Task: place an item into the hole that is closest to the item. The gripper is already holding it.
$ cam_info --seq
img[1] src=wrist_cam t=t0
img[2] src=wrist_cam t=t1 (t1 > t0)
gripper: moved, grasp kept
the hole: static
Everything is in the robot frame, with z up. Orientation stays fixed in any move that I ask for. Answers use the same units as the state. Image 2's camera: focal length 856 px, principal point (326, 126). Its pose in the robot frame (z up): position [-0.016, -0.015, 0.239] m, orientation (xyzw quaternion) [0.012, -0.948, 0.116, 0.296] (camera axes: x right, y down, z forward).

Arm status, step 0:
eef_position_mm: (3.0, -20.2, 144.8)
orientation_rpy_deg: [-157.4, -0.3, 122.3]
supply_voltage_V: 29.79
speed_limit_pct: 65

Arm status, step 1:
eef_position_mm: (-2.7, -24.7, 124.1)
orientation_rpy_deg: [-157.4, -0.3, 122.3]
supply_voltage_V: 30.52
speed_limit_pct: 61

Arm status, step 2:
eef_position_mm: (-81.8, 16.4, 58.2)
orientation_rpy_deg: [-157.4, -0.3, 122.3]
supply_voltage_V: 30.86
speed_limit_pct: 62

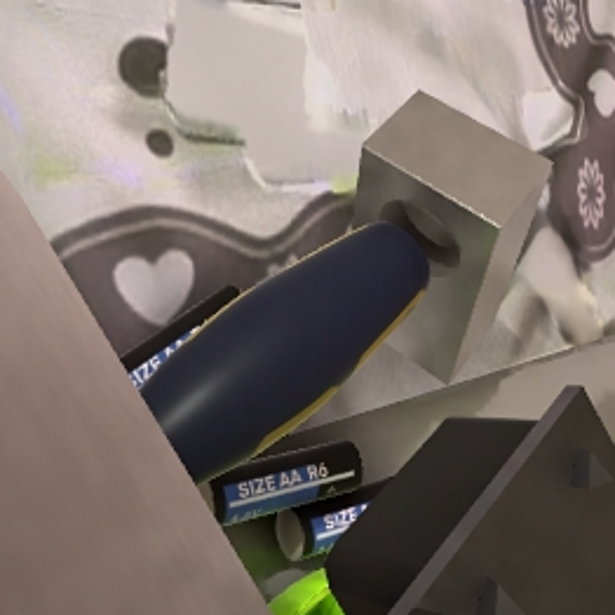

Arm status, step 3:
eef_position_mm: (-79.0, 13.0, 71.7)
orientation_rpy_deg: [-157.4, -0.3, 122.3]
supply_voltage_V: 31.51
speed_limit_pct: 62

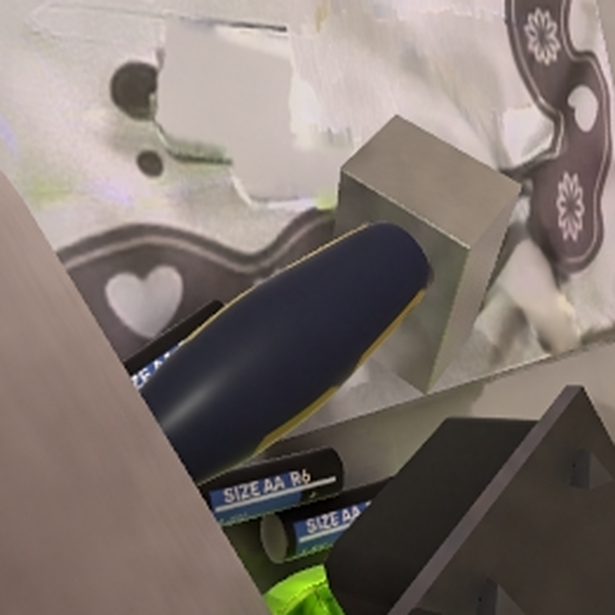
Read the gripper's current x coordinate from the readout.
-79.0 mm
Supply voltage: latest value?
31.51 V
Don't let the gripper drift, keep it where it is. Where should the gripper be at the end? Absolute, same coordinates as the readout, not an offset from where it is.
(-79.0, 13.0, 71.7)
